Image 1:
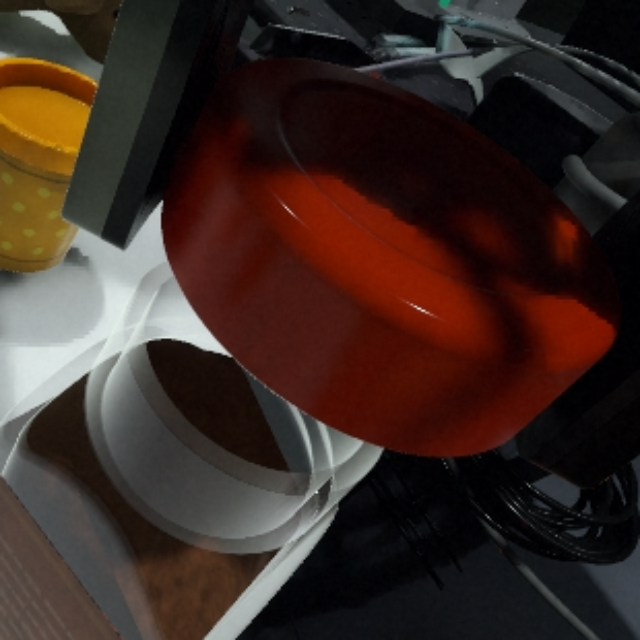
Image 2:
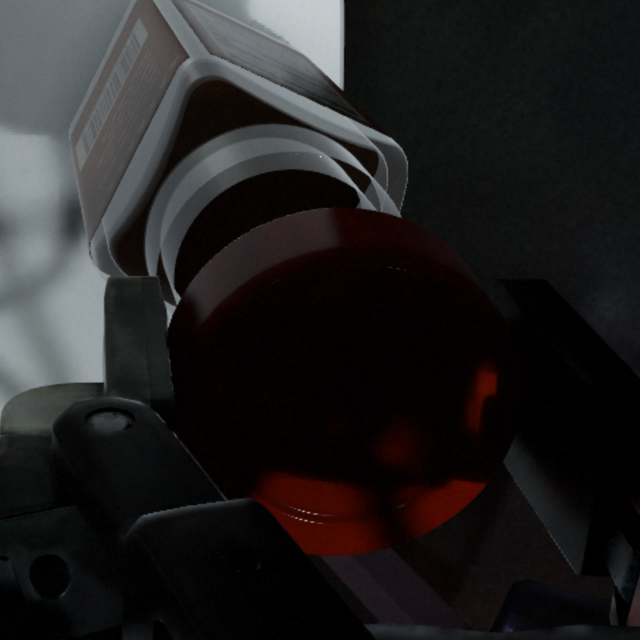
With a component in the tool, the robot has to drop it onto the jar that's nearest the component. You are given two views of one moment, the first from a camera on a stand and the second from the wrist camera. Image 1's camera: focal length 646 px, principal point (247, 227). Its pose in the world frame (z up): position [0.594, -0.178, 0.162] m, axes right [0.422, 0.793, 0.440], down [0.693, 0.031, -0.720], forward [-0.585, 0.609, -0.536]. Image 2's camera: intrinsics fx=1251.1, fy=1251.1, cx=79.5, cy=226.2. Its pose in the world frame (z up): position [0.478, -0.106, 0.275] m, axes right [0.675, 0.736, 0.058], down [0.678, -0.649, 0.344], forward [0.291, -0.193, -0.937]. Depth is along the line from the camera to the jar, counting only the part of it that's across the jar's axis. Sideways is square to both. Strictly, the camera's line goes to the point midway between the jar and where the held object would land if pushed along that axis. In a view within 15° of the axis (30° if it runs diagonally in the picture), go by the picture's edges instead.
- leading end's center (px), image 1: (354, 272)
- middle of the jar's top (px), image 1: (264, 354)
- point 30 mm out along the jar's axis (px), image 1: (392, 180)
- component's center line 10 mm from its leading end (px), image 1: (402, 203)
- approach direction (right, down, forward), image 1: [-0.44, 0.72, 0.54]
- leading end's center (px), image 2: (326, 360)
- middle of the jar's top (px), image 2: (284, 276)
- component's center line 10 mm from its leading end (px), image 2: (342, 398)
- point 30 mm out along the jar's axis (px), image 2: (334, 367)
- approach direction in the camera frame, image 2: [-0.06, -0.34, 0.94]
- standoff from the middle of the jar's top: 20.2 mm
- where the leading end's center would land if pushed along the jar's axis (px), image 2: (293, 300)
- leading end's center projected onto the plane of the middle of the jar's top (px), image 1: (269, 382)

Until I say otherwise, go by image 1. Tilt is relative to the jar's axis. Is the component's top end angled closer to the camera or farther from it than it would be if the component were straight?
It's angled closer to the camera.

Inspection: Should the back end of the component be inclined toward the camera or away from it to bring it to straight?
The back end should be inclined 2° away from the camera.

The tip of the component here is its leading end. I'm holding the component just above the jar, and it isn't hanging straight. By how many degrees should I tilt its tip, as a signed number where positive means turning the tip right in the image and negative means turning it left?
-2°

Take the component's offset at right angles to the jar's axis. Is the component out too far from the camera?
No

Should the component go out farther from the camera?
Yes
